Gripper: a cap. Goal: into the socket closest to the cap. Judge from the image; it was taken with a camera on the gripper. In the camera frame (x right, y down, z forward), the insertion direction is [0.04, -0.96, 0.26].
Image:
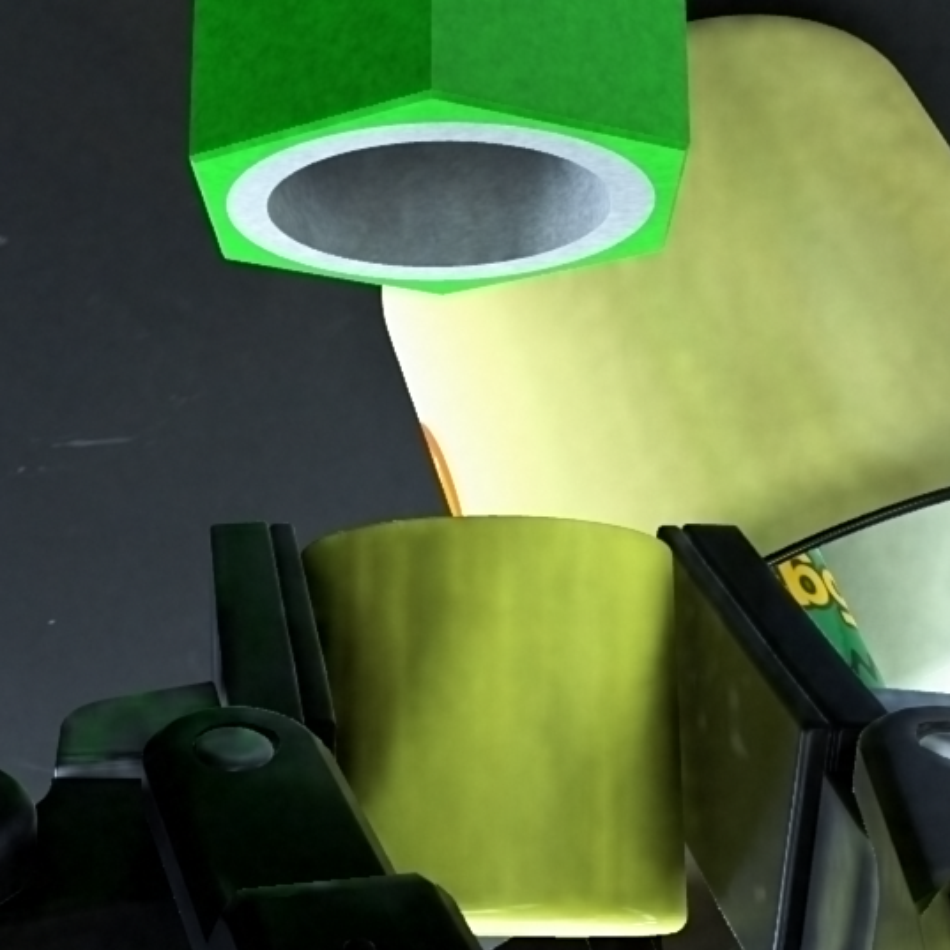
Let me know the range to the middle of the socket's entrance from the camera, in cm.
18.7 cm
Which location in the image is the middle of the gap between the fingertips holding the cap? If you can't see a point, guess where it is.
(466, 631)
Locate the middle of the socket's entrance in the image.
(437, 209)
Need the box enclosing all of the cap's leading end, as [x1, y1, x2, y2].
[299, 513, 670, 593]
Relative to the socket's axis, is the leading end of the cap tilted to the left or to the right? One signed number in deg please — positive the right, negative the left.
-1
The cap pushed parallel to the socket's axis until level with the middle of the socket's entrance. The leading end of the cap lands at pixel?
(481, 170)
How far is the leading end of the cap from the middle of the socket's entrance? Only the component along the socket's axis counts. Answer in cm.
3.43 cm
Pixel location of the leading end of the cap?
(482, 556)
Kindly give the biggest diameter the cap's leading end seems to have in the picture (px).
371 px
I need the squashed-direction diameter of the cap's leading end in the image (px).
79 px
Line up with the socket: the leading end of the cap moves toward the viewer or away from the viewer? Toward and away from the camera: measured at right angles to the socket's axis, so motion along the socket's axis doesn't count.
Away
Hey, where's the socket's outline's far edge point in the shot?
(439, 267)
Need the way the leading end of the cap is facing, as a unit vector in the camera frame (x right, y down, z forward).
[0.03, -0.96, 0.28]
